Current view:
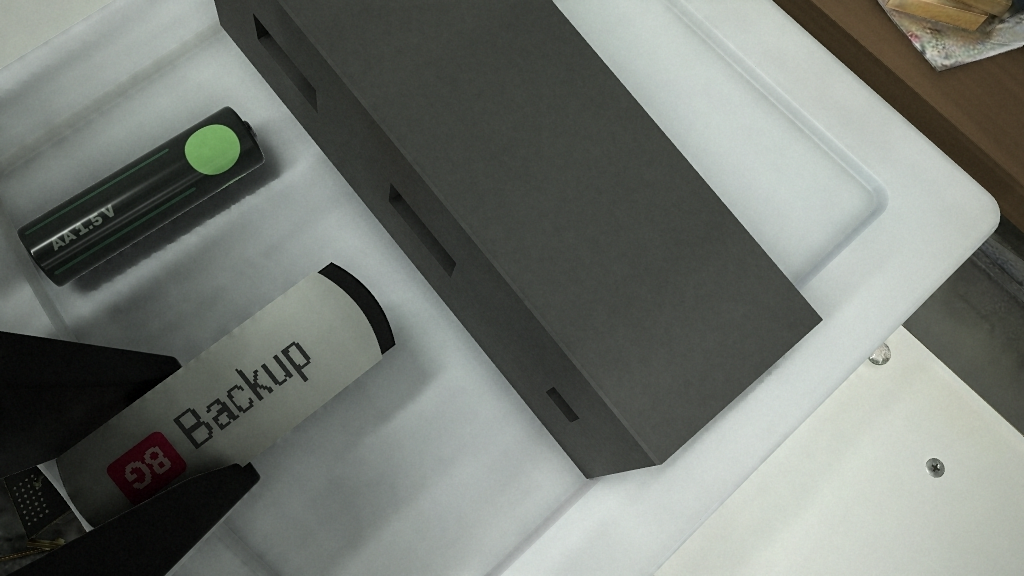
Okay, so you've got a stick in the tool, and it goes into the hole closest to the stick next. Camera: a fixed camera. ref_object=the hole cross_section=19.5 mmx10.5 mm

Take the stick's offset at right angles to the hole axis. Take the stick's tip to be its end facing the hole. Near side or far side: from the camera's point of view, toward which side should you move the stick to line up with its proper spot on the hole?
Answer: Far side

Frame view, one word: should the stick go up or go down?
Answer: up
